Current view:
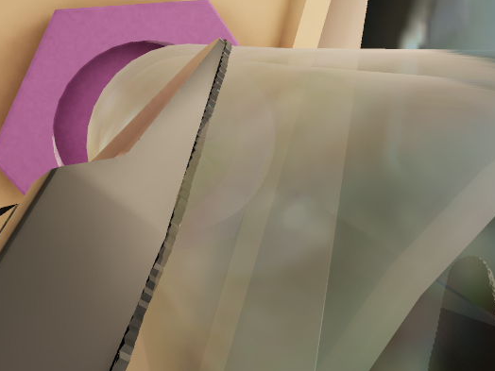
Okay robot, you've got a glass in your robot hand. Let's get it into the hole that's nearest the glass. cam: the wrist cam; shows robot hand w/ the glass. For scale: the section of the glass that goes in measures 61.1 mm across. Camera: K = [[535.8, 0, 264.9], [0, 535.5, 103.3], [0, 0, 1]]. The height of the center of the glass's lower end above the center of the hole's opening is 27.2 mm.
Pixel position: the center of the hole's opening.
(151, 132)
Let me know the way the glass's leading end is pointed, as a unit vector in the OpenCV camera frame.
[-0.37, -0.14, 0.92]
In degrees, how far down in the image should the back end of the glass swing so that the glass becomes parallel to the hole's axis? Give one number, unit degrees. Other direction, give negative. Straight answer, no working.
-3.0
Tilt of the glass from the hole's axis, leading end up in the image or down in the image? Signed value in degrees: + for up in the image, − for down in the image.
3.0
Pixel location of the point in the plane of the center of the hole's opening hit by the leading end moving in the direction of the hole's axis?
(170, 128)
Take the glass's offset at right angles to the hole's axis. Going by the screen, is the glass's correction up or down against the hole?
The correction is down on the screen.
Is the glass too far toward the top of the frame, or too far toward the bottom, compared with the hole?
Too far toward the top
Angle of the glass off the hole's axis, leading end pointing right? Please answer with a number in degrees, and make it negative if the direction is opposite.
-0.9
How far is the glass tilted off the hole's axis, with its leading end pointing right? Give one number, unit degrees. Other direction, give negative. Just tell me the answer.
-0.9
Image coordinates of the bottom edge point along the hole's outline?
(153, 222)
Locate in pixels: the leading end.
(187, 140)
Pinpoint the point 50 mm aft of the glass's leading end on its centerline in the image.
(241, 186)
